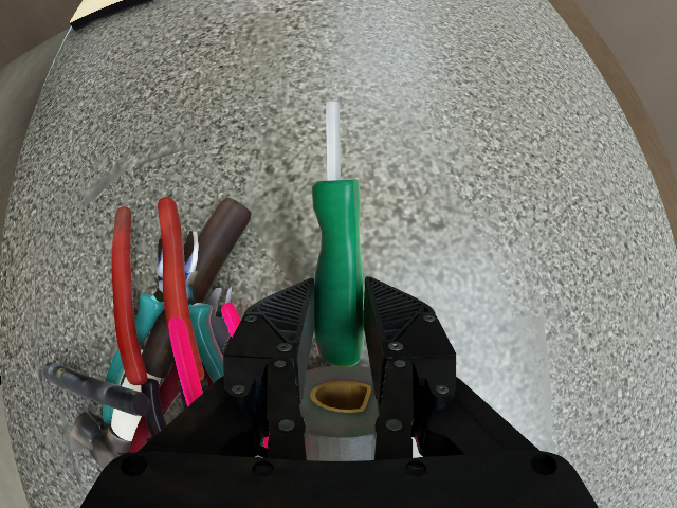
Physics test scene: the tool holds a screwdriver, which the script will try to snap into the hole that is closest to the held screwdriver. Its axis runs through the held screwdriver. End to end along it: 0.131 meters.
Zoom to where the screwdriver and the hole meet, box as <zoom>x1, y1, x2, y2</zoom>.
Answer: <zoom>210, 170, 500, 460</zoom>
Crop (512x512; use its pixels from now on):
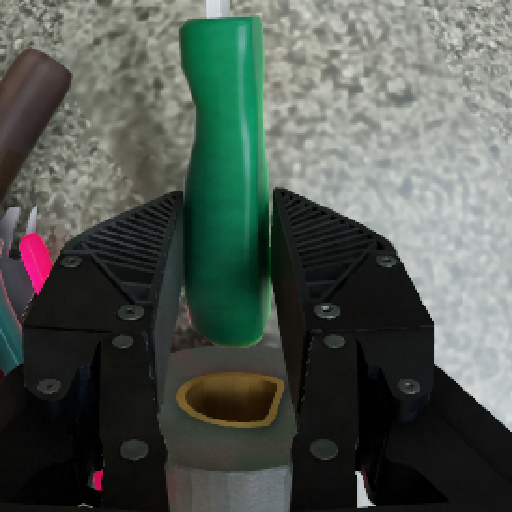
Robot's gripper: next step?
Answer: Swing the screwdriver's rear end 5 degrees away from the camera, pivoting on its leading end. Move the screwdriver 9 mm toward the camera. Then push it straight in.
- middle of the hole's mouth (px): [234, 397]
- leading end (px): [233, 338]
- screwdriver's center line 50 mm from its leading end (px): [228, 182]
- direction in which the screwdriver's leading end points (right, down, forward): [0.03, 0.97, 0.24]
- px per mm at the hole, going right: 3.3
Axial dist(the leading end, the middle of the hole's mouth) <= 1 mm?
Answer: no
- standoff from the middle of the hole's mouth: 16 mm
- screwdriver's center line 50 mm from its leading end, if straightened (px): [231, 177]
